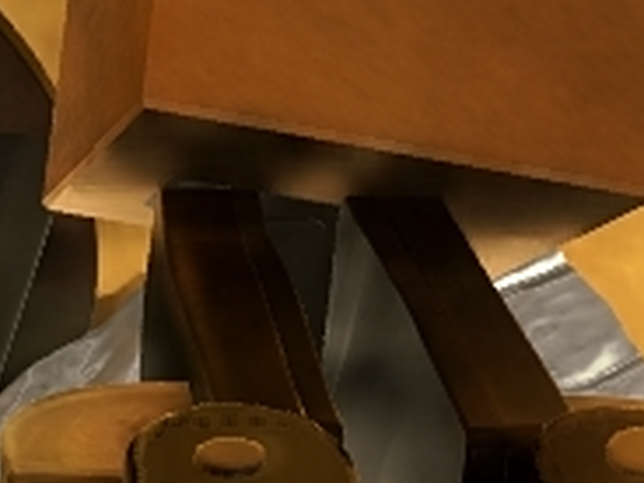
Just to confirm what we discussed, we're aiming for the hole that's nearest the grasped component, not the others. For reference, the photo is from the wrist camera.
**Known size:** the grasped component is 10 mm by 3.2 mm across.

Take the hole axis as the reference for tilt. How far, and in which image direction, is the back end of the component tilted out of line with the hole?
6.5° to the right
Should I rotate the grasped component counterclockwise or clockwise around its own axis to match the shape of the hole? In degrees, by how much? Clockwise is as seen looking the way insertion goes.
clockwise, 19.2°
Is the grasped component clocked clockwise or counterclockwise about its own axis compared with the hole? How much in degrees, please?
counterclockwise, 19.2°
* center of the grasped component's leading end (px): (278, 219)
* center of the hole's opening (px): (272, 211)
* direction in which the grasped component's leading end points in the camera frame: [0.02, -0.96, 0.28]
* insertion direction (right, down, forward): [0.13, -0.95, 0.28]
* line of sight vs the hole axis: 75.1°
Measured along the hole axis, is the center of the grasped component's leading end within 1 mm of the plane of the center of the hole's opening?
yes
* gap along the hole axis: 0.5 mm
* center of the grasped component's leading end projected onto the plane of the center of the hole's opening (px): (279, 212)
